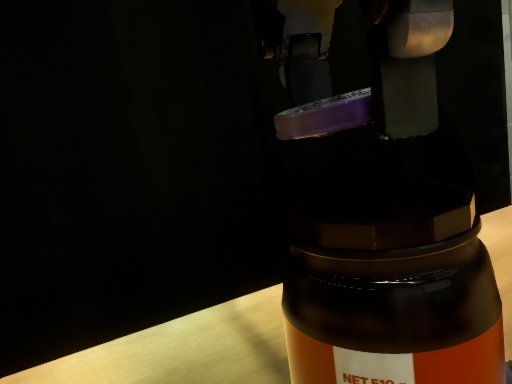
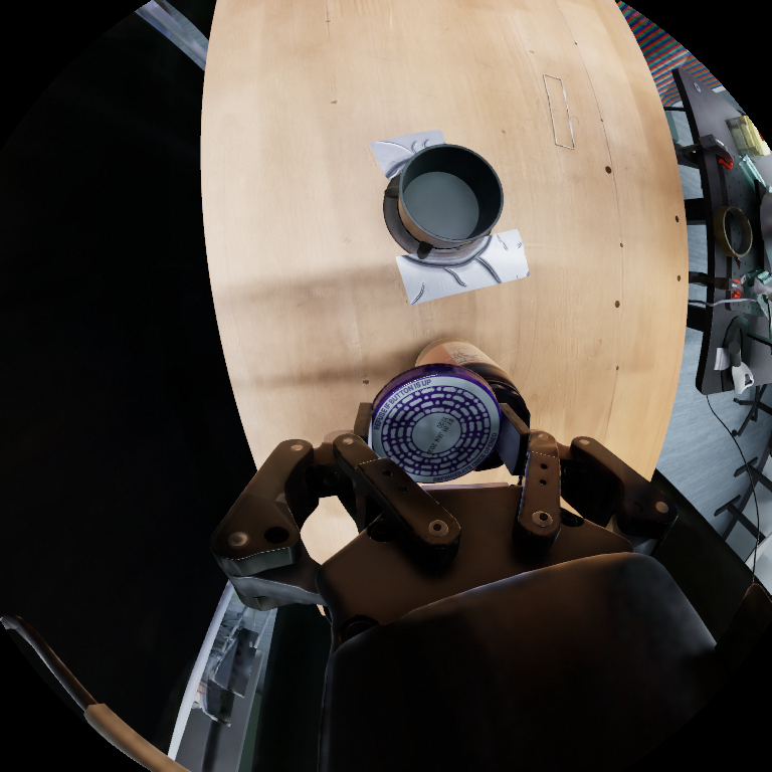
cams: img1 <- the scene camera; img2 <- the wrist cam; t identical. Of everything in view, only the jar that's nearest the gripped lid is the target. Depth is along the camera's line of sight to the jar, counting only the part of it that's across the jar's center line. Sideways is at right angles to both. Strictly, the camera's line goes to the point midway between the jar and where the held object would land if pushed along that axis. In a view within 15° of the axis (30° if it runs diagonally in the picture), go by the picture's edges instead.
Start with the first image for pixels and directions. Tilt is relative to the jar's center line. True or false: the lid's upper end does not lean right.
true
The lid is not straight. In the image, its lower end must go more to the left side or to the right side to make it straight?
left
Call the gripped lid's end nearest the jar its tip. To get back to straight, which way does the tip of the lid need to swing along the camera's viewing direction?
Toward the camera
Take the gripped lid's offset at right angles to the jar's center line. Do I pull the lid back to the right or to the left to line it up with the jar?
right
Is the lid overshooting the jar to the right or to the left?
left
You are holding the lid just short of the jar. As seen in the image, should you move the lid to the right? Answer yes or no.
Yes
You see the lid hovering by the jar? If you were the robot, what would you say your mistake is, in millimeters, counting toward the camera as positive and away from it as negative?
-43.8 mm
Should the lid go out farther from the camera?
No
